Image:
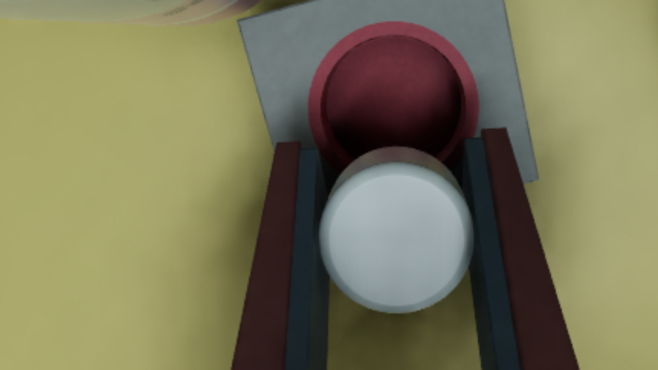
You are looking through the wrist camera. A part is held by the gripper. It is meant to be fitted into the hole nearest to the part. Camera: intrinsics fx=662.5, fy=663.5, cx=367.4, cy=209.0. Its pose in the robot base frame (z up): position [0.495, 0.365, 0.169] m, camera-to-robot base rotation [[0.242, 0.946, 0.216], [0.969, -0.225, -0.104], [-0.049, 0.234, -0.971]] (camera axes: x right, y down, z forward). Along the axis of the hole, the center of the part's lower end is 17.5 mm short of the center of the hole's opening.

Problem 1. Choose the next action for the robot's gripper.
Shift the part 18 mm up in the image. Then push it straight in.
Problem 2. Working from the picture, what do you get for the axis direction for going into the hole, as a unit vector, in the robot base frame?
[0.00, 0.00, -1.00]
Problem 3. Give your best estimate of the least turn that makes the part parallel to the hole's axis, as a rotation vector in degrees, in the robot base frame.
[1, 2, 0]
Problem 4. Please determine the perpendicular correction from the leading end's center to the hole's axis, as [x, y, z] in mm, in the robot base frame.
[-18.1, 3.4, 0.0]
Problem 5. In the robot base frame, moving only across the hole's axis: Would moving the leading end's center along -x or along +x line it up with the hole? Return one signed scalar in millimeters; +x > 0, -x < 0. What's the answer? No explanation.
-18
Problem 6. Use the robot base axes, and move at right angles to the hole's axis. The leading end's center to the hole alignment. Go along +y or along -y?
+y
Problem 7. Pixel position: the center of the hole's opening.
(392, 110)
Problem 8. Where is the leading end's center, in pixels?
(396, 215)
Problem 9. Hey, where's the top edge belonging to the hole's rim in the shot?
(393, 34)
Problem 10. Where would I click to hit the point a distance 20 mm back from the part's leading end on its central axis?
(396, 241)
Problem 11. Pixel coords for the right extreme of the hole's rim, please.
(466, 110)
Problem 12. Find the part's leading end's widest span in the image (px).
138 px
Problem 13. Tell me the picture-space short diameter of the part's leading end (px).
134 px
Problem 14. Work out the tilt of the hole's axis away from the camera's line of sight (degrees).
5°
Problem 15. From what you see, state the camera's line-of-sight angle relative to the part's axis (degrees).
12°
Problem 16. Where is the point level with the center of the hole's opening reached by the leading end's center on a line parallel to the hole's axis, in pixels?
(396, 195)
